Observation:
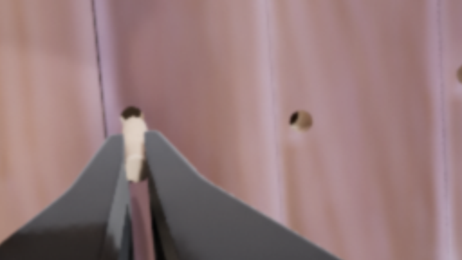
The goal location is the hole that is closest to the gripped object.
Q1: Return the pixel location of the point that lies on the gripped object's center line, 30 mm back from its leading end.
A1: (136, 169)
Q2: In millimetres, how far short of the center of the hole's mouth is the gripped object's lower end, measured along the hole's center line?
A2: Unclear from nearly end-on: about 0 to 11 mm. A side view would help.
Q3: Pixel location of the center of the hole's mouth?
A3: (132, 117)
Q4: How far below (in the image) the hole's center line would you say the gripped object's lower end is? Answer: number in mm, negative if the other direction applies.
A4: 2
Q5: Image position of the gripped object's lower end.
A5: (134, 127)
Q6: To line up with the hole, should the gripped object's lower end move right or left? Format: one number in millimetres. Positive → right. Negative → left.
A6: 0
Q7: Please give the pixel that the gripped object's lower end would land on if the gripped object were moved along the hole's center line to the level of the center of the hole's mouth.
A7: (133, 125)
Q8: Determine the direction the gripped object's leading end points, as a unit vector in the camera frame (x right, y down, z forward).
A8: [0.01, -0.23, 0.97]
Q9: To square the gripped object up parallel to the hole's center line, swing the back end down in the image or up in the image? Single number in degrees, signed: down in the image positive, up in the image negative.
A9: -7
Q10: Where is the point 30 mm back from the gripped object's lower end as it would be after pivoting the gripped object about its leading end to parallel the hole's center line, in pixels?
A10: (137, 151)
